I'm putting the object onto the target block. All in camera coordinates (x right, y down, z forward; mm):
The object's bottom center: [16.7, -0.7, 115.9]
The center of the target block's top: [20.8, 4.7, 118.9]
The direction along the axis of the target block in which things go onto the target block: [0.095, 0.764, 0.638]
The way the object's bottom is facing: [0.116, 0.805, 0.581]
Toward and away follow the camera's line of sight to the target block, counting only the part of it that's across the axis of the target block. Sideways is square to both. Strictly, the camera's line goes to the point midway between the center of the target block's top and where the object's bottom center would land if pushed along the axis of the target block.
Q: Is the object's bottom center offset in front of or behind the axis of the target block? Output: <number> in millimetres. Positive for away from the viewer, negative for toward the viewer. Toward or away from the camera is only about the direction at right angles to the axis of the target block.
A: 1
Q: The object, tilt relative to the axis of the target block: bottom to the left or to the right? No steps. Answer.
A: right
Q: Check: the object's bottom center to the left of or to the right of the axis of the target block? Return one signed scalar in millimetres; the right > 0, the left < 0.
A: -4
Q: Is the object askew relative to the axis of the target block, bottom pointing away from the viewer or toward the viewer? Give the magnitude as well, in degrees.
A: 4° toward
